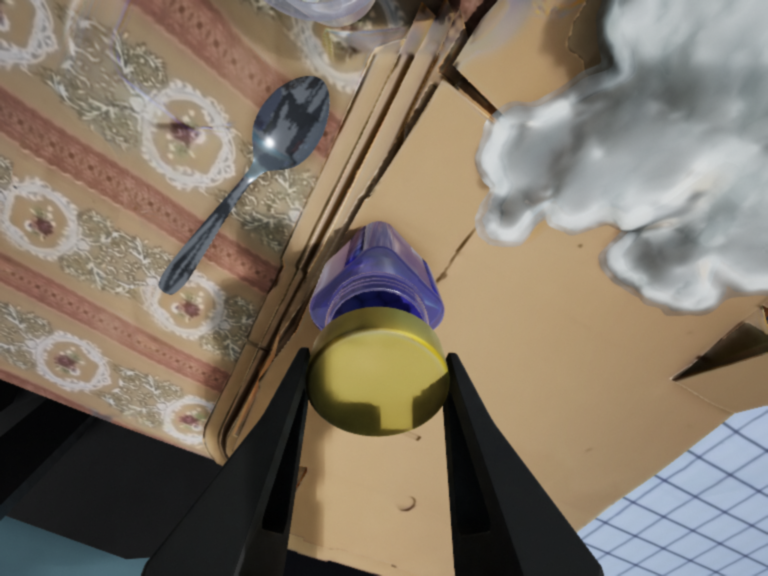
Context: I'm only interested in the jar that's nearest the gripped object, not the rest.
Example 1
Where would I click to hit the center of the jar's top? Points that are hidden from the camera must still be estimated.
(377, 334)

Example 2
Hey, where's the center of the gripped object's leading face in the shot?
(377, 362)

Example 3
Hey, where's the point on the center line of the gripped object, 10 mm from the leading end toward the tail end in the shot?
(377, 379)

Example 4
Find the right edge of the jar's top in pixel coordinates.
(428, 334)

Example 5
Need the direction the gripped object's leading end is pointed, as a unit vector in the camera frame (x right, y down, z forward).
[-0.02, -0.48, 0.88]

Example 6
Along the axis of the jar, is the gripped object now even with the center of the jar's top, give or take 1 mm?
No

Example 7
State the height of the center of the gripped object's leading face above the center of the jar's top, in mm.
25.8

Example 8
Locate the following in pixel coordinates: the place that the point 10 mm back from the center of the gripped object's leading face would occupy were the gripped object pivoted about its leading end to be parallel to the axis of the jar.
(377, 377)

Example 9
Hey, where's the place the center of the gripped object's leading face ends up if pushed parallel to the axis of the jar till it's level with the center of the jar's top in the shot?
(377, 330)

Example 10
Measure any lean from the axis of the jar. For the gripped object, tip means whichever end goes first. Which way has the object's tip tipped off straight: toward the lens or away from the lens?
Toward the lens, by 4°.

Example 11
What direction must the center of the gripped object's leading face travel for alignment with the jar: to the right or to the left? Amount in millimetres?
0.3 mm left

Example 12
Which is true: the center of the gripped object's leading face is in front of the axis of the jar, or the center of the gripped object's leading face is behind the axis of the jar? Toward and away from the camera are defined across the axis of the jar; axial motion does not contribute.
In front

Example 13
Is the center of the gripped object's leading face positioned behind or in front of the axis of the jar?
In front
